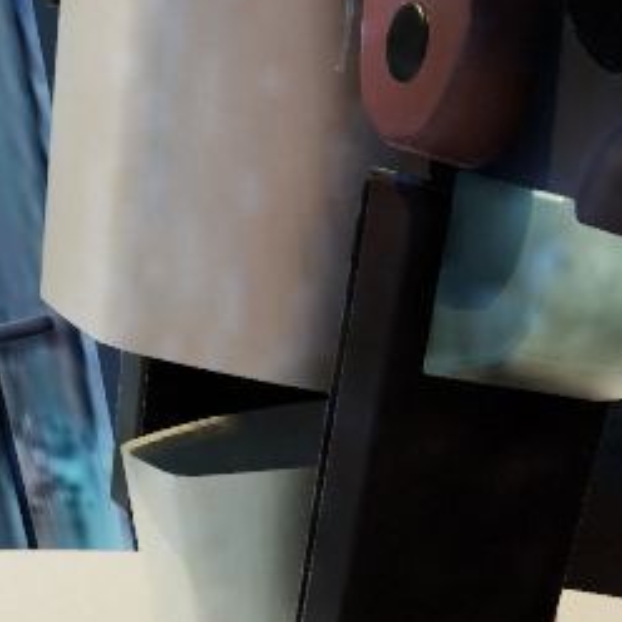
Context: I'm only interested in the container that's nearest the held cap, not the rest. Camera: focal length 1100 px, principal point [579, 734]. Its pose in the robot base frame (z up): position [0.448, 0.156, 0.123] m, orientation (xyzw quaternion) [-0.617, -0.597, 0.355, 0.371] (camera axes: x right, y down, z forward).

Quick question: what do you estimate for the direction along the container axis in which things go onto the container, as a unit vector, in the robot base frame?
[0.00, 0.00, -1.00]
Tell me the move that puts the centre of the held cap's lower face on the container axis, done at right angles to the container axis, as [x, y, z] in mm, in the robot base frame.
[-1.6, 1.2, 0.0]
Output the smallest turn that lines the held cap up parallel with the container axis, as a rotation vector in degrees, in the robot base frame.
[16, 2, 0]
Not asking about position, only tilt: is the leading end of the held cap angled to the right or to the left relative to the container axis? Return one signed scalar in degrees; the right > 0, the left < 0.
-16
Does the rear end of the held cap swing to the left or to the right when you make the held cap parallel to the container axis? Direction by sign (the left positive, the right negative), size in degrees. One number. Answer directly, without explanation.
16
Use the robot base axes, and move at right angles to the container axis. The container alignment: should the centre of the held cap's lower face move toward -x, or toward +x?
-x
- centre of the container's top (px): [354, 425]
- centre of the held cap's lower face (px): [331, 358]
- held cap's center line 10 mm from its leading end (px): [351, 240]
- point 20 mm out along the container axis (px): [332, 185]
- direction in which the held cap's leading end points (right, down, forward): [-0.27, 0.86, 0.42]
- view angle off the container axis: 78 degrees
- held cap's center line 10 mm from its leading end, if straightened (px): [319, 235]
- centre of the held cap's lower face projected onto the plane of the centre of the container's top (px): [338, 429]
